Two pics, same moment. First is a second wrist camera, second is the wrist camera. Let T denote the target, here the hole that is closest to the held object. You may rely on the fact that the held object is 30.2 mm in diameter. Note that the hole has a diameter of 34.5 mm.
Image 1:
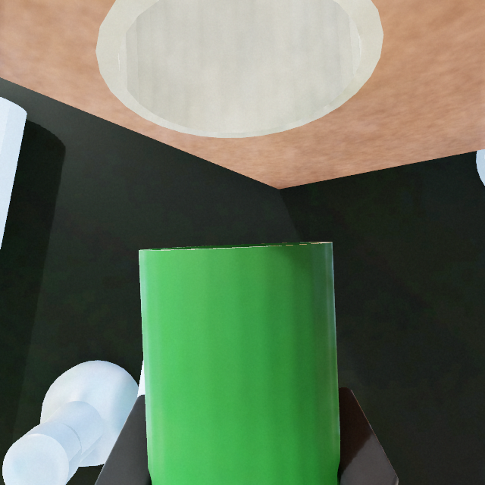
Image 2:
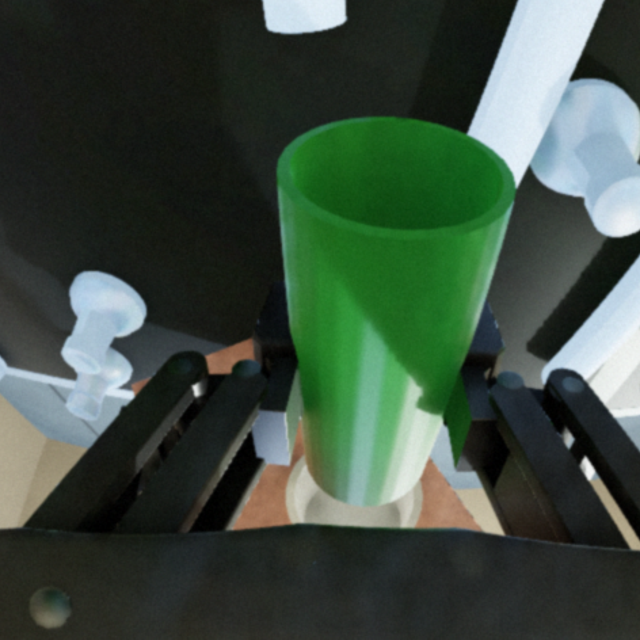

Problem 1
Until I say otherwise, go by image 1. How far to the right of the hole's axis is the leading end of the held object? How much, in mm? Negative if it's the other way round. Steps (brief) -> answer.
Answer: Leading end at [236, 245], hole at [240, 83]
Gap along the axis ≈ 24.5 mm
Pushed straight in, it lands at [228, 101]
Its miss has a component of 12.9 px to the left
Scale that way ≈ 6.2 px/mm
Offset = 12.9 / 6.2 = 2.1 mm
Answer: -2.1

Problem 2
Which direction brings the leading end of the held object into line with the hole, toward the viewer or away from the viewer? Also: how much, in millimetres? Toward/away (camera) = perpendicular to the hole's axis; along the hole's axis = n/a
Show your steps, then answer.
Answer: Image 1: leading end at [236, 245], hole at [240, 83]
Image 2: leading end at [365, 450], hole at [354, 494]
Let g be the gap along the axis, d the offset away from image 1's camera, and s the offset to the right in image 1
s ≈ -2.1 mm
In image 1 it looks 23.4 mm out along the axis: 0.85 g + 0.52 d + 0.01 s = 23.4
In image 2 it looks 11.5 mm out along the axis: 0.28 g + 0.96 d = 11.5
Solving: g = 24.6 mm, d = 4.8 mm
Answer: Toward, 4.8 mm

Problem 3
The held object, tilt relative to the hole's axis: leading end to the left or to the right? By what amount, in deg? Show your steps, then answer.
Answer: Leading end at [236, 245]
30 mm back along its center line: [243, 427]
If it were straight, that would be at [246, 435]
The difference has a component of 2.4 px to the left
At about 6.2 px/mm, that's 2.4 / 6.2 = 0.4 mm
Its back end leans asin(0.4 / 30) = 1° that way, so its leading end points to the right
Answer: Right, 1°

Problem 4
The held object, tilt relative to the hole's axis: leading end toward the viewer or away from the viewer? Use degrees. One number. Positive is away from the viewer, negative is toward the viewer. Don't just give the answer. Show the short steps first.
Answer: If it were straight, the held object would be seen about 87° from end-on
It's seen about 91° from end-on
Its back end leans 91 - 87 = 4° away from the viewer, so its leading end points toward the viewer
Answer: -4
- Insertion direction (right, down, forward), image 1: [-0.05, -1.00, 0.07]
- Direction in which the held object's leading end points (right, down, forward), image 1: [-0.04, -1.00, -0.01]
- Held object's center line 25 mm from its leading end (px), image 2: [372, 398]
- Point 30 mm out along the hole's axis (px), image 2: [356, 460]
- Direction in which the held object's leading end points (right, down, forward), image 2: [-0.02, 0.77, 0.64]
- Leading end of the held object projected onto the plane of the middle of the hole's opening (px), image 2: [362, 479]
